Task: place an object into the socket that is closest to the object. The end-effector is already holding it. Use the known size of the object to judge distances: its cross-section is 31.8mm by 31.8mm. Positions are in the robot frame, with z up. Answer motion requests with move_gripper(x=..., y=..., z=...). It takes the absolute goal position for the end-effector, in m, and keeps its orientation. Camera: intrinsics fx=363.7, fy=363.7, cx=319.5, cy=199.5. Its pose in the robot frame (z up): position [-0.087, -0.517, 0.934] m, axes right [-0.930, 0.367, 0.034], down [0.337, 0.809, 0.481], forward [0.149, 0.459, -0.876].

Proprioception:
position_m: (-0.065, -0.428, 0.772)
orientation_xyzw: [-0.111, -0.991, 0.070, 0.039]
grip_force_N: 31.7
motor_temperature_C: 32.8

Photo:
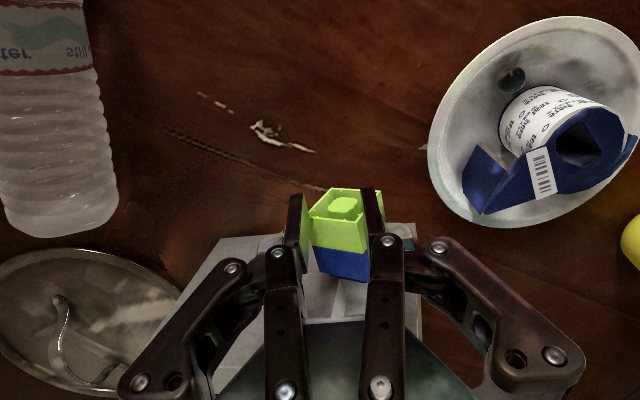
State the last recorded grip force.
31.7 N
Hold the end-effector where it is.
move_gripper(x=-0.065, y=-0.428, z=0.772)
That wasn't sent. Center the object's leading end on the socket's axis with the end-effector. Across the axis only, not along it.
move_gripper(x=-0.065, y=-0.428, z=0.791)
